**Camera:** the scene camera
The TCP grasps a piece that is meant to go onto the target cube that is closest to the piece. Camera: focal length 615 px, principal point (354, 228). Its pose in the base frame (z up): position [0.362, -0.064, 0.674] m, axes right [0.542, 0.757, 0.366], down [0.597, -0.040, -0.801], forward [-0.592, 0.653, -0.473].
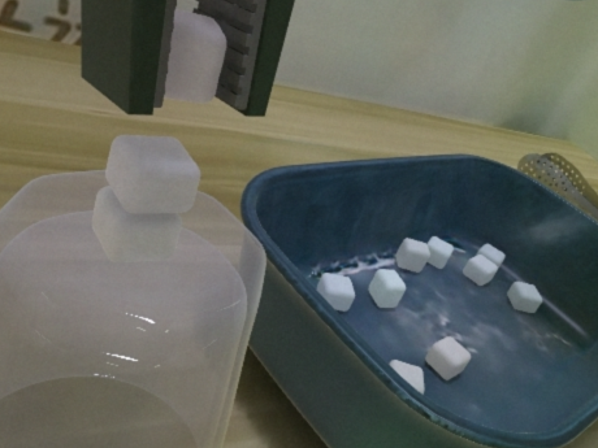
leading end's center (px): (171, 91)
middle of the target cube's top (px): (159, 149)
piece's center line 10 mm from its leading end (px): (180, 46)
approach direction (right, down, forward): [-0.37, 0.80, 0.47]
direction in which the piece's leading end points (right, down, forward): [-0.33, 0.81, 0.48]
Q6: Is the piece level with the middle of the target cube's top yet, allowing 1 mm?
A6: no
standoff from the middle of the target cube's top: 13.2 mm
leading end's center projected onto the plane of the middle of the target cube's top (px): (157, 144)
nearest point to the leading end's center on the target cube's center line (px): (172, 95)
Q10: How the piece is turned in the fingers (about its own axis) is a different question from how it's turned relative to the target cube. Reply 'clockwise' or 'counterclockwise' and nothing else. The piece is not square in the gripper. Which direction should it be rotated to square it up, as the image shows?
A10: counterclockwise
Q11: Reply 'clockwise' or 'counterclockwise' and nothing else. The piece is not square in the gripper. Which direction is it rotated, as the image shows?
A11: clockwise
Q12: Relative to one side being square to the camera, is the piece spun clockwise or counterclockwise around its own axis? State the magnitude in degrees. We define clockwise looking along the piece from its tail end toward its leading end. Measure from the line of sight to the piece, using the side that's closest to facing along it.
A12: 15° counterclockwise
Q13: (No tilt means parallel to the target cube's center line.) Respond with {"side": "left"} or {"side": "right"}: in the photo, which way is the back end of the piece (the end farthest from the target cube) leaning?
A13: {"side": "left"}
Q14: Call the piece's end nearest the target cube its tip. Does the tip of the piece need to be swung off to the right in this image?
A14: No.
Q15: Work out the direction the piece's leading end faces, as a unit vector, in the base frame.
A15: [0.02, 0.03, -1.00]
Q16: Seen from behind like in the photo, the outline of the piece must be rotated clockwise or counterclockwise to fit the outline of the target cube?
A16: counterclockwise
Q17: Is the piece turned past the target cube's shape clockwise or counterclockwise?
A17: clockwise
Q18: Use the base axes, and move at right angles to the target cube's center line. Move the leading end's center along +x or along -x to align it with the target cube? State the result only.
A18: +x
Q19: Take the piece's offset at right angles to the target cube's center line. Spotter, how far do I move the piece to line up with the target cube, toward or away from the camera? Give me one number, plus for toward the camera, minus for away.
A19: +2.2 mm
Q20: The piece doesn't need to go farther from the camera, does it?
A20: No, it doesn't.
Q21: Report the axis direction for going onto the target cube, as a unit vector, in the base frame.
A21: [0.00, 0.00, -1.00]
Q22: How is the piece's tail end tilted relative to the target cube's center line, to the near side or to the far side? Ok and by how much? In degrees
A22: 0°
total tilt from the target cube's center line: 2°
